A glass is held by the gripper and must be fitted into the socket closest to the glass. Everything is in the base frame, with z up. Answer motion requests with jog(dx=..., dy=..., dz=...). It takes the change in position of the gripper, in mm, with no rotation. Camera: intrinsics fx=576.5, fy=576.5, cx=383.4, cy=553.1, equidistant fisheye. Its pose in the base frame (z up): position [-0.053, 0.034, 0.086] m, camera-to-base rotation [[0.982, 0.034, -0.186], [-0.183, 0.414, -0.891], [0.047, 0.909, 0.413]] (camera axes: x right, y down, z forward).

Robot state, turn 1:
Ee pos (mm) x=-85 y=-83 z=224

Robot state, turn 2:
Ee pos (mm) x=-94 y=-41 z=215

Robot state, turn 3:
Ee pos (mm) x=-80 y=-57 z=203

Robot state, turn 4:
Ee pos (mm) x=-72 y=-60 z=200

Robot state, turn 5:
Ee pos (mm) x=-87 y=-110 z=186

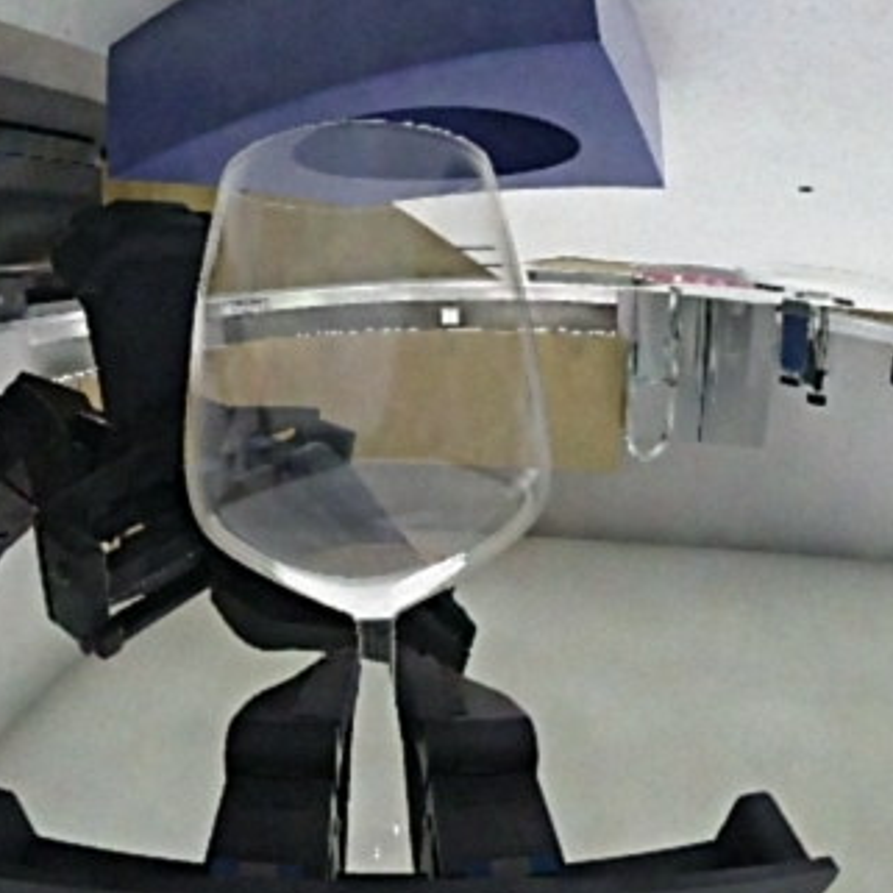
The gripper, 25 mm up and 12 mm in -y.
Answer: jog(dx=0, dy=-12, dz=25)
